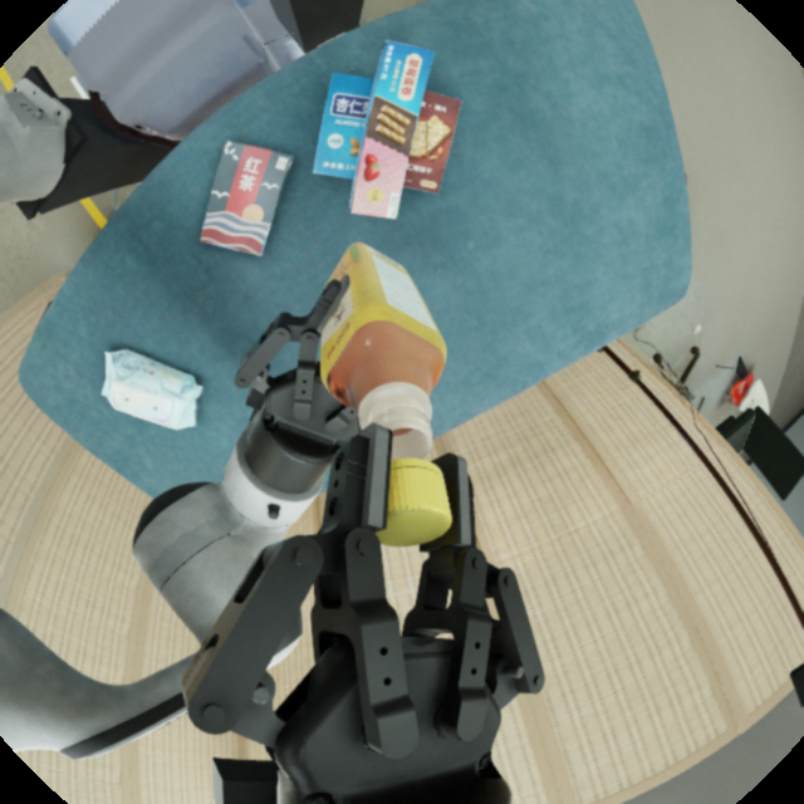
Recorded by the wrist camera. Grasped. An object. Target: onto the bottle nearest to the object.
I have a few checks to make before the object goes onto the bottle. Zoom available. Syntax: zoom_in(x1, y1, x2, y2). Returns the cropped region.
zoom_in(310, 390, 480, 560)
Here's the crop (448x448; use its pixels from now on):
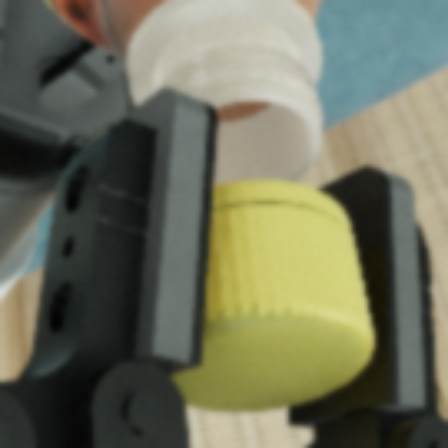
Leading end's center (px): (244, 241)
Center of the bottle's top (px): (244, 151)
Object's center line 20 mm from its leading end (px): (261, 363)
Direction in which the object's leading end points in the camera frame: [-0.11, -0.69, 0.72]
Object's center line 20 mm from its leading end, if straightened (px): (269, 356)
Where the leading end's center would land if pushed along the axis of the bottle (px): (226, 160)
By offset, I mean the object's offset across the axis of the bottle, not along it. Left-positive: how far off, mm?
3 mm
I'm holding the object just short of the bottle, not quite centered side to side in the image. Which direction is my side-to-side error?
Leftward.
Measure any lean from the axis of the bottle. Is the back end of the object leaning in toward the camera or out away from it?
away
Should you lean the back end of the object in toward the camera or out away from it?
toward
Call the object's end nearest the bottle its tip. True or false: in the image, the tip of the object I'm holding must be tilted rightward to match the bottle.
False
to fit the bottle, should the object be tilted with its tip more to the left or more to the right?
left
